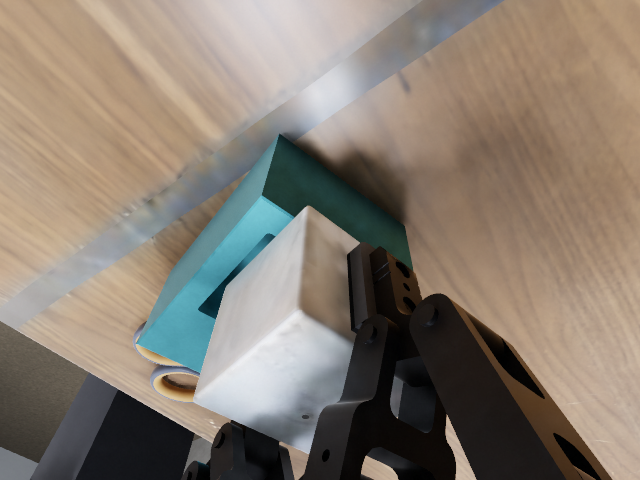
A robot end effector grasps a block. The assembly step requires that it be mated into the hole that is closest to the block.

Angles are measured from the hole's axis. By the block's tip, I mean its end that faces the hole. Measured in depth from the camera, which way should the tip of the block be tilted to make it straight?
Toward the camera
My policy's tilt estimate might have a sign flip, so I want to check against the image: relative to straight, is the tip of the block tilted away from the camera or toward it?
The tip is tilted away from the camera.
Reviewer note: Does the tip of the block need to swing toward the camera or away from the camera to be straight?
The tip needs to swing 2° toward the camera.
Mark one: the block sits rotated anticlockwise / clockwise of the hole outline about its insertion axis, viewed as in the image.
clockwise
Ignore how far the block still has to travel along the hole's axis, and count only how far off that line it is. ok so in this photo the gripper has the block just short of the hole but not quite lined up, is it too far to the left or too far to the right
too far to the right
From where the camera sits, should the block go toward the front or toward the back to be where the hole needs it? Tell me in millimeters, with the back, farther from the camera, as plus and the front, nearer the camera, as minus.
+19 mm
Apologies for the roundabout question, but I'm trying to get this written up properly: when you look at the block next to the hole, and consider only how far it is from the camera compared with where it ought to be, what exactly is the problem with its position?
It's too close to the camera
